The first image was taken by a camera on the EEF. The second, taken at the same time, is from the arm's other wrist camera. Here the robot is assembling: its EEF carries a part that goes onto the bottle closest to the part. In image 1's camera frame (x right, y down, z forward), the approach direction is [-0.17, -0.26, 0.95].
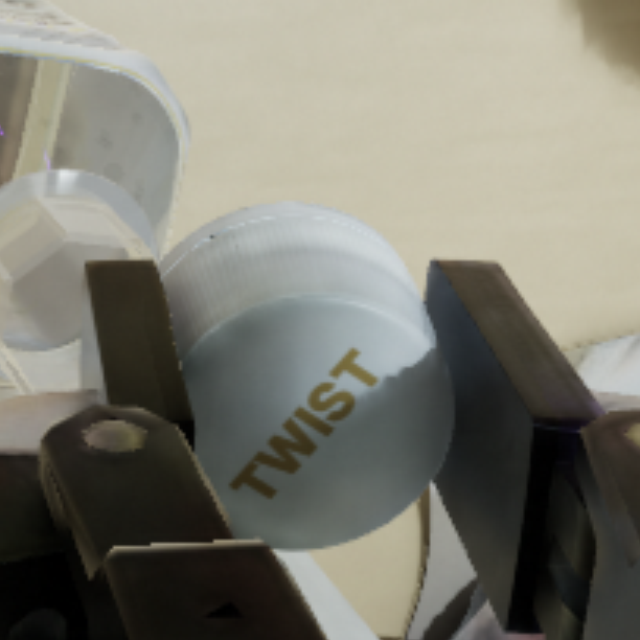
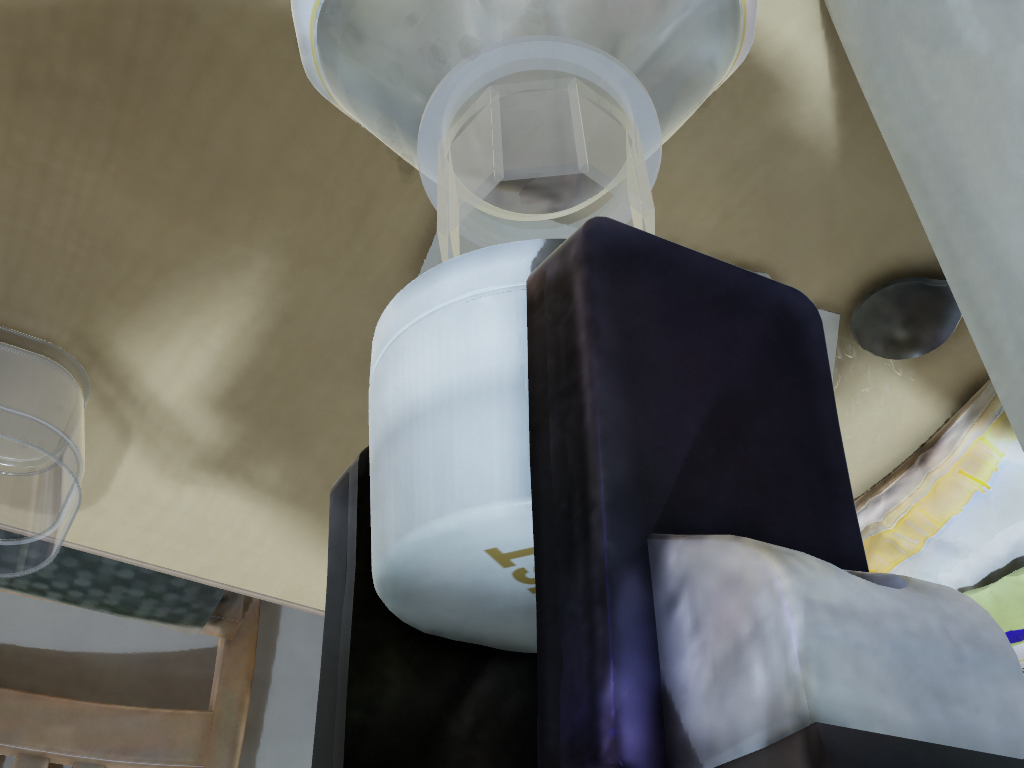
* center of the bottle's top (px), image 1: (87,326)
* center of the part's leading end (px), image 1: (272,332)
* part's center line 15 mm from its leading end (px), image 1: (296,396)
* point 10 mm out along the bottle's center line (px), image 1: (107,352)
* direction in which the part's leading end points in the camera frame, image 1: [0.02, -0.36, 0.93]
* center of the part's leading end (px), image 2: (548,357)
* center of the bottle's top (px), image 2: (549,255)
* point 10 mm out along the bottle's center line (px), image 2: (555,312)
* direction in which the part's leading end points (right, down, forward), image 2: [-0.03, -0.84, 0.54]
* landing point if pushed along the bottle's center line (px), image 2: (529,142)
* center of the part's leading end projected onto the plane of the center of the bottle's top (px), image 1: (178,248)
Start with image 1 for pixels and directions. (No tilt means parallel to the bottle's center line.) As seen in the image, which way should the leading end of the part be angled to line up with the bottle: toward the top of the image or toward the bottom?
bottom
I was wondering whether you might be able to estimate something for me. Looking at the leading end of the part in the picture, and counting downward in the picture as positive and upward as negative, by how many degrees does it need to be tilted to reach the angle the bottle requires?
+6°
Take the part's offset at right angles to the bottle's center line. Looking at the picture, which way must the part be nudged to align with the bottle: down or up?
Down
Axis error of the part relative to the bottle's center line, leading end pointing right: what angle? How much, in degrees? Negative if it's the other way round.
11
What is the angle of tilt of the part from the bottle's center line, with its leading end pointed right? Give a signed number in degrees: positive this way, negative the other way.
11
